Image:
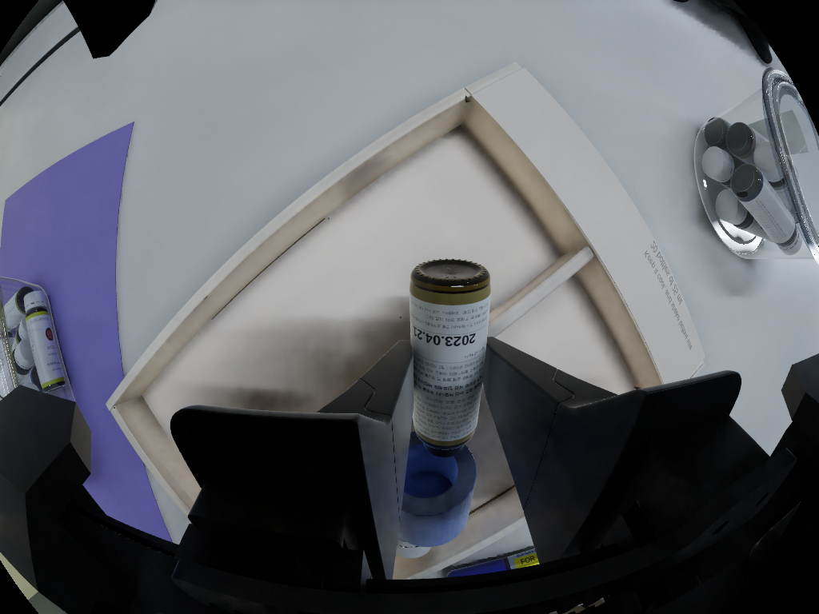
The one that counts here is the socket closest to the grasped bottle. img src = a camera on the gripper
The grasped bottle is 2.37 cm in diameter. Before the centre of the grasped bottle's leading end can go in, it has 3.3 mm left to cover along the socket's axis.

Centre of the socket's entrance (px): (425, 469)
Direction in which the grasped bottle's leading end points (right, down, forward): [0.03, 0.91, 0.41]
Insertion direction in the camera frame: [0.07, 0.84, 0.54]
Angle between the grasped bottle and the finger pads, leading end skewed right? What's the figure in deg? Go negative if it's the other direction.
0
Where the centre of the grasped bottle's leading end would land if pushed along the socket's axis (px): (443, 446)
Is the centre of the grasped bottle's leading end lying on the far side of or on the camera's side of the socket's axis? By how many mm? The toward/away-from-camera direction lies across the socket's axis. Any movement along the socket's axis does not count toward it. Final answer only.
Far side, 11 mm
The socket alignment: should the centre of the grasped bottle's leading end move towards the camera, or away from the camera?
Towards
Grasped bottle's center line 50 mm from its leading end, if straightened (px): (444, 345)
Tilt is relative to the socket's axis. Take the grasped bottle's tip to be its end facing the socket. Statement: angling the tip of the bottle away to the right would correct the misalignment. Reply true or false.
true
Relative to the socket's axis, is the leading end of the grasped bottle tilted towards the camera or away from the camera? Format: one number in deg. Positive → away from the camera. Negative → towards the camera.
-9
